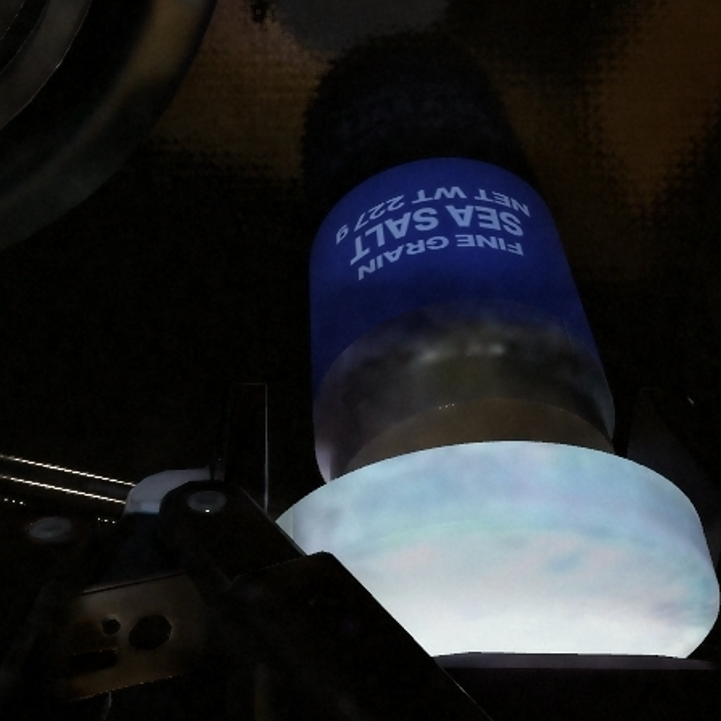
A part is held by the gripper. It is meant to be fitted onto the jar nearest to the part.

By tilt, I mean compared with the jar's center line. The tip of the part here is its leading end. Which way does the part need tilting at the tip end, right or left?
Left

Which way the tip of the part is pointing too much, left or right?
It points too much to the right.

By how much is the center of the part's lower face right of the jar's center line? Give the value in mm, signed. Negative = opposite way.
-2.8

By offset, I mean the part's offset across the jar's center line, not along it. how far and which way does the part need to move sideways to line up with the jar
2.8 mm right

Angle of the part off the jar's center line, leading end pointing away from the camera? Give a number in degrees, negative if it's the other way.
-7

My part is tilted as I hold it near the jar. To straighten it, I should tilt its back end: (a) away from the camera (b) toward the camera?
b

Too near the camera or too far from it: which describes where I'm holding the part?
Too near the camera.
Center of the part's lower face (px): (472, 568)
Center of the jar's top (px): (475, 501)
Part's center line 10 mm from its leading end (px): (481, 631)
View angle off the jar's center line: 52°
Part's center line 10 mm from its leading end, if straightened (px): (483, 627)
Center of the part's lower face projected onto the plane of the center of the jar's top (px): (438, 384)
